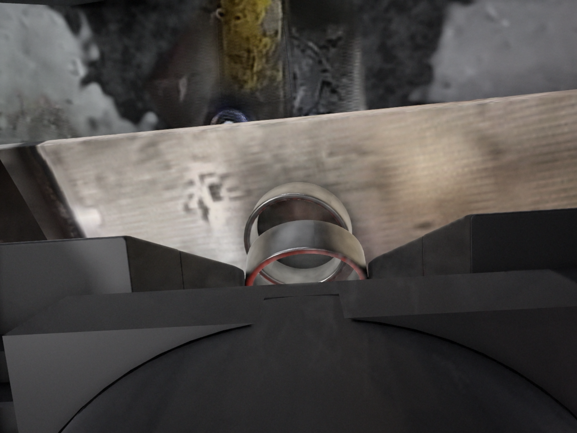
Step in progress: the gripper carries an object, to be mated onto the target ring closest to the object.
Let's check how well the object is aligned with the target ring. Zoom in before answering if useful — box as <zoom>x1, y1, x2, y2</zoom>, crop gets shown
<zoom>190, 130, 400, 340</zoom>
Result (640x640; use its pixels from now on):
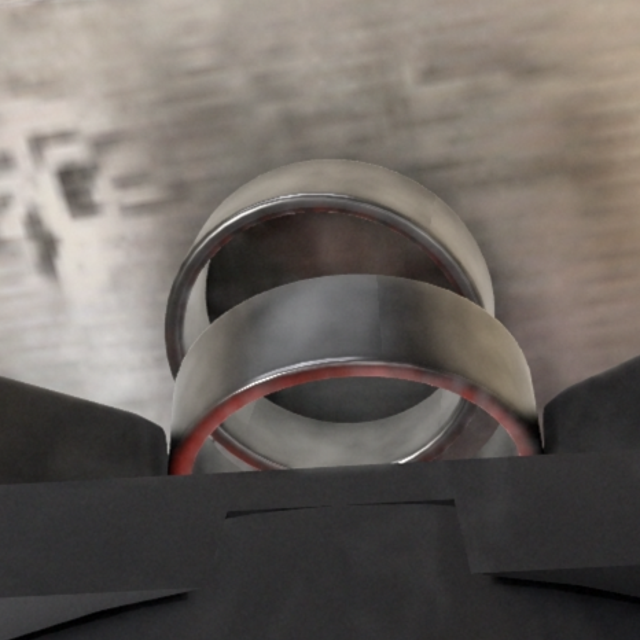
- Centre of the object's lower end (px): [352, 400]
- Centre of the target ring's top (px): [324, 348]
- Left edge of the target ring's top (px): [164, 304]
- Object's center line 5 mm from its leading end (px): [354, 437]
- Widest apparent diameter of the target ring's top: 334 px
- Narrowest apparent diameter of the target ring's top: 290 px
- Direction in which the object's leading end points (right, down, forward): [-0.01, -0.68, 0.73]
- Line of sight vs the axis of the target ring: 28°
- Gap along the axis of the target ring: 11.5 mm
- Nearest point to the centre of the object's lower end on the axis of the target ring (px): [309, 396]
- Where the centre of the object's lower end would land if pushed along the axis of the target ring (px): [364, 352]
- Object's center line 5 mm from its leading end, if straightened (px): [346, 424]

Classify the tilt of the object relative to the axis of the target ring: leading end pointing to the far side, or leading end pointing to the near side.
Near side

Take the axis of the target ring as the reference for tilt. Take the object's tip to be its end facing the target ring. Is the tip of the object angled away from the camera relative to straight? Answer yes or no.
no

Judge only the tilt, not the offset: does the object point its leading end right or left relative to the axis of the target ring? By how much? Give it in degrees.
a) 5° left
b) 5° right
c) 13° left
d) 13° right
c

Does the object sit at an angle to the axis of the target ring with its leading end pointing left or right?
Left
